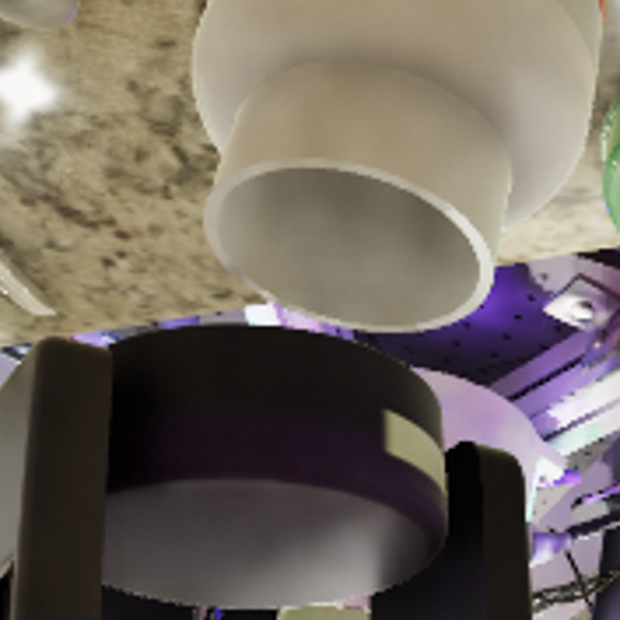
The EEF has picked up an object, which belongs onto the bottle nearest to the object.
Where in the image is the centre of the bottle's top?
(346, 253)
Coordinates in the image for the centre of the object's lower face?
(244, 419)
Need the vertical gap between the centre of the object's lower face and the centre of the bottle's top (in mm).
25
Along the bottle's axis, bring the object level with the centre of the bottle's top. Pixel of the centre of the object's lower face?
(302, 220)
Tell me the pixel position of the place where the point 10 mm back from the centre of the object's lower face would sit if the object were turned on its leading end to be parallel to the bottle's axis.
(219, 508)
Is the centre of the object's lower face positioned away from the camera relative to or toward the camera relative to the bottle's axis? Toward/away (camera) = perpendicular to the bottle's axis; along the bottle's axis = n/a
Toward
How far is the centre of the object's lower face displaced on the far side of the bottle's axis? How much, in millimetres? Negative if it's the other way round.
-4
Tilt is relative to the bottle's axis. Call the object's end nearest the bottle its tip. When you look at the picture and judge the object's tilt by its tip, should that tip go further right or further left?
The tip should go further right.
